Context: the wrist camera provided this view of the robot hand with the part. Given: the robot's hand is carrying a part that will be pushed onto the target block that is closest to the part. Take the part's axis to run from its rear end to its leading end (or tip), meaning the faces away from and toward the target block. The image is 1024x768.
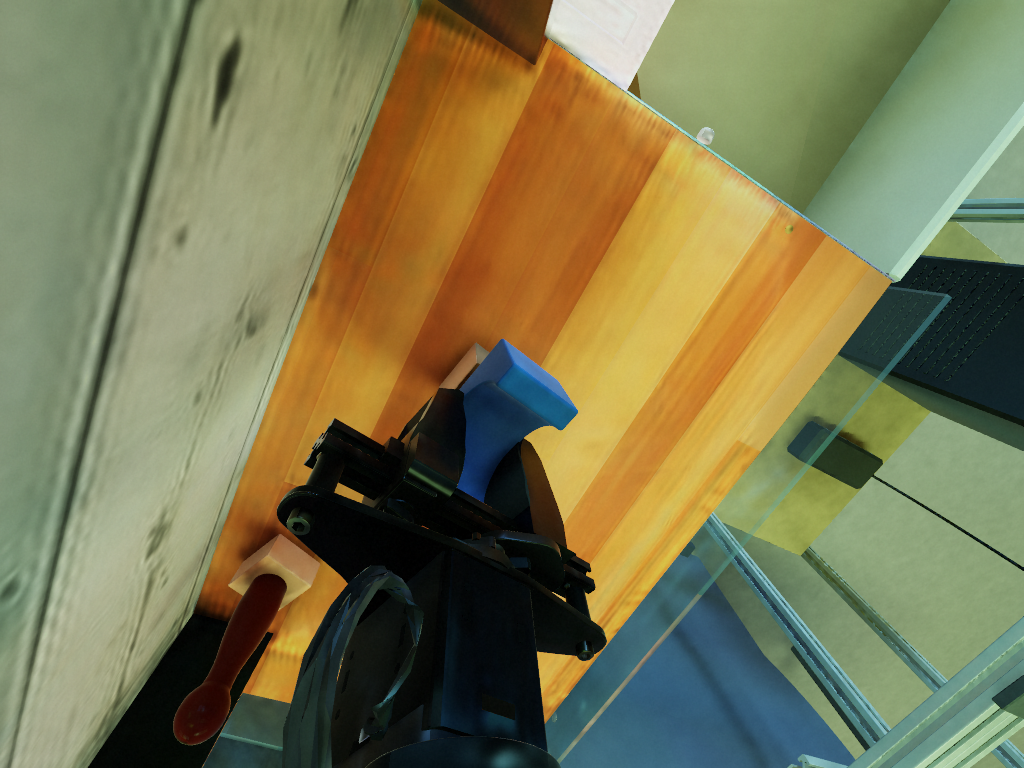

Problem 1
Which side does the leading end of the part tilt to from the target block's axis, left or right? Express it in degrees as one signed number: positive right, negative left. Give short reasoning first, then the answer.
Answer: Leading end at x=482, y=416
20 mm back along its center line: x=489, y=441
If it were straight, that would be at x=484, y=440
The difference has a component of 4.4 px right
At about 2.81 px/mm, that's 4.4 / 2.81 = 1.6 mm
Its rear end leans asin(1.6 / 20) = 5° that way, so its leading end points left
=> -5
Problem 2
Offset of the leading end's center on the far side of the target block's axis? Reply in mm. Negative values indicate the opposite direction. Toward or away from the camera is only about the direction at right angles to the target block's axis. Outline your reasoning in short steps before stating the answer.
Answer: Leading end at x=482, y=416, target block at x=481, y=407
Gap along the axis ≈ 13.0 mm
Pushed straight on, it lands at x=481, y=403
Its miss has a component of 4.4 px towards the camera
Scale that way ≈ 2.13 px/mm
Offset = 4.4 / 2.13 = 2.1 mm
=> -2.1
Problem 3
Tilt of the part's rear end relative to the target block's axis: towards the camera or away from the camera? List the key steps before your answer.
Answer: Leading end at x=482, y=416
20 mm back along its center line: x=489, y=441
If it were straight, that would be at x=484, y=440
The difference has a component of 1.3 px away from the camera
At about 2.47 px/mm, that's 1.3 / 2.47 = 0.5 mm
Its rear end leans asin(0.5 / 20) = 1° that way, so its leading end points towards the camera
=> Away
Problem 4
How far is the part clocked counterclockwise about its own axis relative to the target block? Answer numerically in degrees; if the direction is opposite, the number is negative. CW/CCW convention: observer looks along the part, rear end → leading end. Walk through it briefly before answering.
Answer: Across its leading end, its midline runs from x=437, y=469 to x=531, y=359
Matched to the target block, that would run from x=437, y=469 to x=531, y=359
So it's rolled about 0°
=> 0
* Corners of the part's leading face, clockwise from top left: x=501, y=336, x=558, y=380, x=465, y=485, x=407, y=451
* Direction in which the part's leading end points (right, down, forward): [-0.17, -0.38, 0.91]
